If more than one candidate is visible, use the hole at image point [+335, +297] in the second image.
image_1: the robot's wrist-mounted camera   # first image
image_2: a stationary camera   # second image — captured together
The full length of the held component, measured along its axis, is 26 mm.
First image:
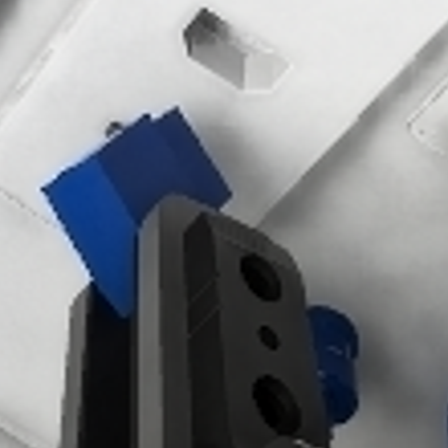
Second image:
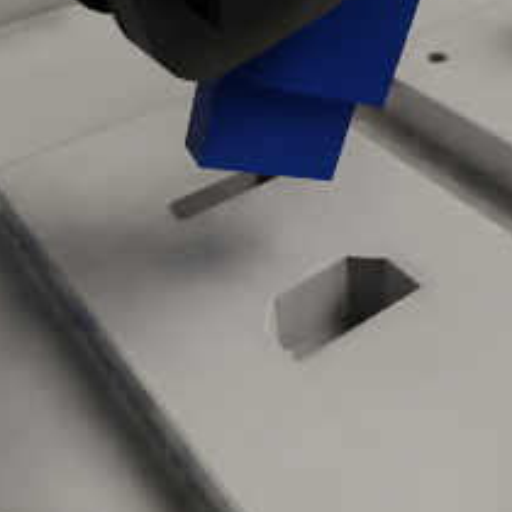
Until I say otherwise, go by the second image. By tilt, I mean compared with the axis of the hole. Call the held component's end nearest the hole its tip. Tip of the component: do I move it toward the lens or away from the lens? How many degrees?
Away from the lens, 14°

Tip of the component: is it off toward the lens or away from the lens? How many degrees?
Toward the lens, 14°

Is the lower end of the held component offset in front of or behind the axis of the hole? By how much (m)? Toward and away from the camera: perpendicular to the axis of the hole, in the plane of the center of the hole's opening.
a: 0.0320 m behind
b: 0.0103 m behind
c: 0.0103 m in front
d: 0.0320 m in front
b

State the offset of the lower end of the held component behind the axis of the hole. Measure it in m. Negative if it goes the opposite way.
0.0103
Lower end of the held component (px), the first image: (187,159)
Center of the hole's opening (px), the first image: (231,56)
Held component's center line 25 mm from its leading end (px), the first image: (109,232)
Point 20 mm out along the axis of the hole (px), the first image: (221,132)
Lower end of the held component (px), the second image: (257,159)
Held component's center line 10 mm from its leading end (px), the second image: (278,75)
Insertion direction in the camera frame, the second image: [0.02, 0.70, 0.71]
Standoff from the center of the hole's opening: 0.0135 m
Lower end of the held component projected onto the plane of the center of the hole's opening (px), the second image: (268,246)
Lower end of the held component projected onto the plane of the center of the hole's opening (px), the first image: (196,107)
